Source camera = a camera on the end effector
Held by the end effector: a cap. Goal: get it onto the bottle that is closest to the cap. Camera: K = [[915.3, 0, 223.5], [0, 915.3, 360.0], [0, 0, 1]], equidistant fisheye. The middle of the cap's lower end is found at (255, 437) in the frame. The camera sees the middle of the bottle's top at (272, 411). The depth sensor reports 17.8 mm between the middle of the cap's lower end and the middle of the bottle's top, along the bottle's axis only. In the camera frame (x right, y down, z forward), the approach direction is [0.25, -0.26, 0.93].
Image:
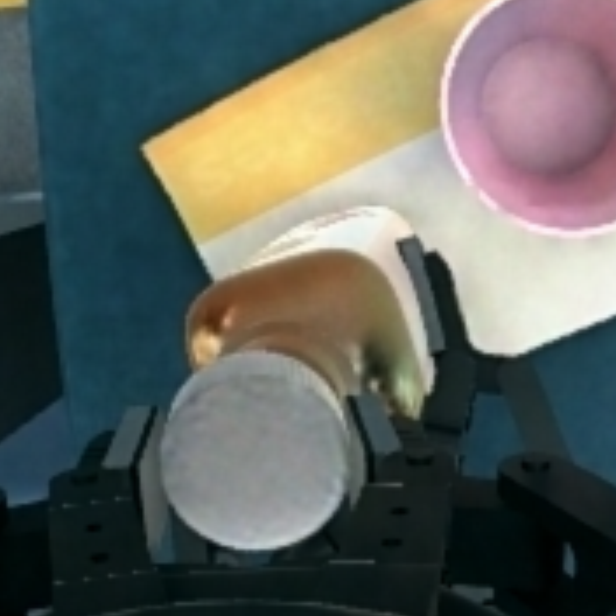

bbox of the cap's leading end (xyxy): [166, 350, 345, 518]
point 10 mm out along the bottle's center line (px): (264, 425)
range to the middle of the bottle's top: 21.4 cm
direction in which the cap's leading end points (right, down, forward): [0.03, -0.27, 0.96]
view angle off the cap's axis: 20°
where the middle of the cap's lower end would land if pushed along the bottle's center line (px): (272, 411)
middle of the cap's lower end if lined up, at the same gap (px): (256, 437)

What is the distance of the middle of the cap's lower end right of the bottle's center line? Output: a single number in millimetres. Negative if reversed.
-0.2

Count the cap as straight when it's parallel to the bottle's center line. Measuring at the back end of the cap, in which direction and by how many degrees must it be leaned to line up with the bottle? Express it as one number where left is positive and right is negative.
+12°

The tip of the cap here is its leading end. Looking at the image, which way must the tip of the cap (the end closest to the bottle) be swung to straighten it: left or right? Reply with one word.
right

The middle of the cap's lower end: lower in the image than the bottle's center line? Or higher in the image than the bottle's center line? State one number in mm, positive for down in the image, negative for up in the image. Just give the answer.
0.0
